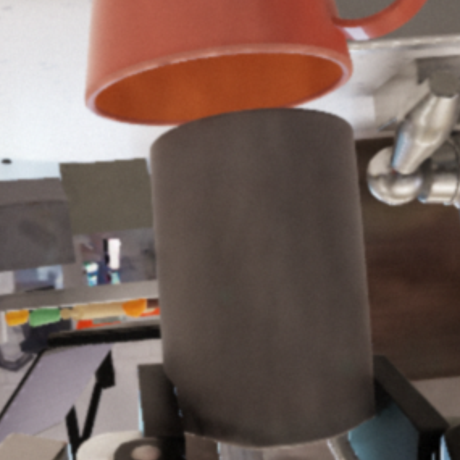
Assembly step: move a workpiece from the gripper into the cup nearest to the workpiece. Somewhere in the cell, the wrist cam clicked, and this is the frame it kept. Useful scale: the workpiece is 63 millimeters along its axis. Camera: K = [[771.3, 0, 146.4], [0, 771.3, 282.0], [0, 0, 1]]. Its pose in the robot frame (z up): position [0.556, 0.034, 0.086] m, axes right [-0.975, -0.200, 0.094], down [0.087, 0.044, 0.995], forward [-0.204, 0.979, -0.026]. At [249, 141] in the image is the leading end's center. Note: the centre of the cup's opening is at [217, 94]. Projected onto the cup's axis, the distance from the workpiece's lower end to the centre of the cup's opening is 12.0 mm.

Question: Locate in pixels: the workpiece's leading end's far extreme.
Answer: [250, 168]
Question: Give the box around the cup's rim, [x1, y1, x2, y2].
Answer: [95, 53, 342, 124]
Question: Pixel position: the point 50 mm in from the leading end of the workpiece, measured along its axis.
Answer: [267, 376]
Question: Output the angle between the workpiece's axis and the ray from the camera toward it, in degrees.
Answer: 73 degrees
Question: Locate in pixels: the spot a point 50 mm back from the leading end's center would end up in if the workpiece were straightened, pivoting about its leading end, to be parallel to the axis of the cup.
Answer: [272, 374]
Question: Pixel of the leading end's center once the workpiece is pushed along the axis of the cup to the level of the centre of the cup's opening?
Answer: [244, 86]
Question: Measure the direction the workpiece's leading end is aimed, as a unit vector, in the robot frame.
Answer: [-0.05, 0.09, -0.99]
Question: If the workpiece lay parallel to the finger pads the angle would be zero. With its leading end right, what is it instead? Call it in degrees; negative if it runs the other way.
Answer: -1
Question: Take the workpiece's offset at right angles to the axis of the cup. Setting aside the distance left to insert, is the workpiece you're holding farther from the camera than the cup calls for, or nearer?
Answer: Nearer
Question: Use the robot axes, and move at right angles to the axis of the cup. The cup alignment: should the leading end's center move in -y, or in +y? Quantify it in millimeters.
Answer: +y, 5.1 mm
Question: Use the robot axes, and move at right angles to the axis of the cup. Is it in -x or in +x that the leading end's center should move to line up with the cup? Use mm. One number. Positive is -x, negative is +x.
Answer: -4.5
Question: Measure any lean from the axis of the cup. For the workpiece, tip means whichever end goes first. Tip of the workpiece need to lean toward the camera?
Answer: Yes
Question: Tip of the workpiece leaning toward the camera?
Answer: No
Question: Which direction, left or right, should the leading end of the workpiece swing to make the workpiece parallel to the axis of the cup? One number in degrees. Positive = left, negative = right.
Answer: +1
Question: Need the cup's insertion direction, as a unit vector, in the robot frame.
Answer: [0.00, 0.00, -1.00]
